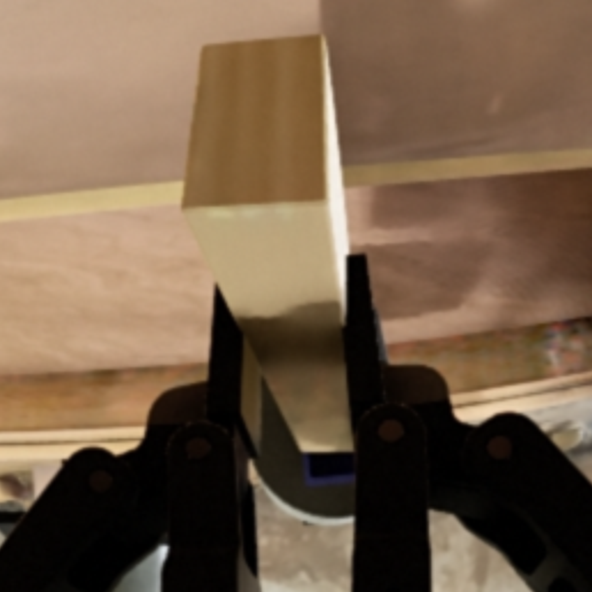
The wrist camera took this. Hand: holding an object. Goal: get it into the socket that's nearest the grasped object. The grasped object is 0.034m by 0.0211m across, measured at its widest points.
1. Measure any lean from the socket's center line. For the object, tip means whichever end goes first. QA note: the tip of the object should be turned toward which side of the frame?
Left
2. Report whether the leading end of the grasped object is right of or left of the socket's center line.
Left
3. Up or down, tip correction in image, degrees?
Up 2.9°
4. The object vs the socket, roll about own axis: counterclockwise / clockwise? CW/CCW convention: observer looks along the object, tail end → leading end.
Clockwise
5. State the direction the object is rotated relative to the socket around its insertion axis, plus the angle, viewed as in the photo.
clockwise, 5.4°
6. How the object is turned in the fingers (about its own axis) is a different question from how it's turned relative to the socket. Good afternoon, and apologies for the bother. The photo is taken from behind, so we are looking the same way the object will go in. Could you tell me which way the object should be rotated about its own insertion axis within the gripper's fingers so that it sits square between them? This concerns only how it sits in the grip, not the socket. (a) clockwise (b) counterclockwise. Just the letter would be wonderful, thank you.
b
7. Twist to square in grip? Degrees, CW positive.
-3.6°
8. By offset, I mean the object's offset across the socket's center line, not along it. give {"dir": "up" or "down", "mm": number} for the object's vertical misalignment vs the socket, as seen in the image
{"dir": "up", "mm": 5.8}
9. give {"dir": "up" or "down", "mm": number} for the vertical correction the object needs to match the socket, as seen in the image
{"dir": "down", "mm": 5.8}
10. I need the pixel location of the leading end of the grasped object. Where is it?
(330, 406)
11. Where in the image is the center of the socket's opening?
(336, 430)
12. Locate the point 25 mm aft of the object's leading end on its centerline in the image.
(325, 387)
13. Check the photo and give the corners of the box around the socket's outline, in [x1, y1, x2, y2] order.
[303, 383, 369, 477]
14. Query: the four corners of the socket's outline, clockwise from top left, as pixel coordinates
(303, 388), (360, 383), (369, 472), (310, 477)
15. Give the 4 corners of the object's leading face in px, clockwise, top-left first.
(302, 364), (358, 362), (359, 451), (301, 452)
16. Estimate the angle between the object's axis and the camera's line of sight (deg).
15.9
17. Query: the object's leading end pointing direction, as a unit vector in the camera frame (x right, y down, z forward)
[0.17, 0.51, 0.85]
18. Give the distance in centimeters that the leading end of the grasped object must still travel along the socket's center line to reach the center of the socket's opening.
Can't tell exactly when looking along the axis: probably 0.00 to 1.90 cm. A side view would settle it.
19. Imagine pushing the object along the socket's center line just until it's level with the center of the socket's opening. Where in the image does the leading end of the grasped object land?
(328, 415)
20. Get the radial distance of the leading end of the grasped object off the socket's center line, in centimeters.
0.64
